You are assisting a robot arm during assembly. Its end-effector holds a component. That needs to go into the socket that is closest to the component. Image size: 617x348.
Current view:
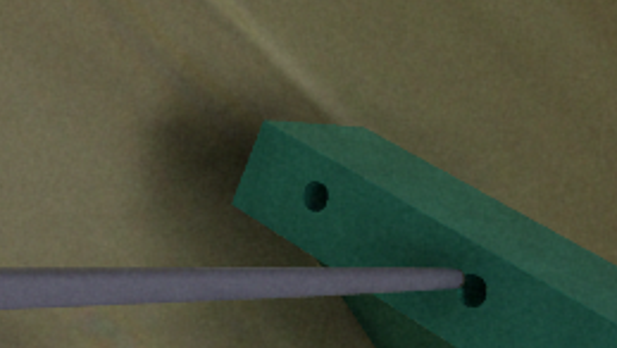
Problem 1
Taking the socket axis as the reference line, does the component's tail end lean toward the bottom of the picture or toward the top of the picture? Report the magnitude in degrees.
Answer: 0°
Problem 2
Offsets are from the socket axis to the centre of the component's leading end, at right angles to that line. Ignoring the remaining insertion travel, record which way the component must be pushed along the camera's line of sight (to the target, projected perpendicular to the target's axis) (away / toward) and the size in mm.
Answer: Toward, 2 mm
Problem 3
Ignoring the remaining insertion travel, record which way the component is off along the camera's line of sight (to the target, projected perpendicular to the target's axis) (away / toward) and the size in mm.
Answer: Away, 2 mm
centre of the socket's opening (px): [472, 290]
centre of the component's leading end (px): [457, 278]
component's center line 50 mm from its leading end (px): [296, 282]
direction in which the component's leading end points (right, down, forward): [0.76, 0.03, 0.64]
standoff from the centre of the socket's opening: 2 mm
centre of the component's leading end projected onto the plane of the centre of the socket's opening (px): [463, 278]
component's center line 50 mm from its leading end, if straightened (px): [294, 281]
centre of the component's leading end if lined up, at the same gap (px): [465, 291]
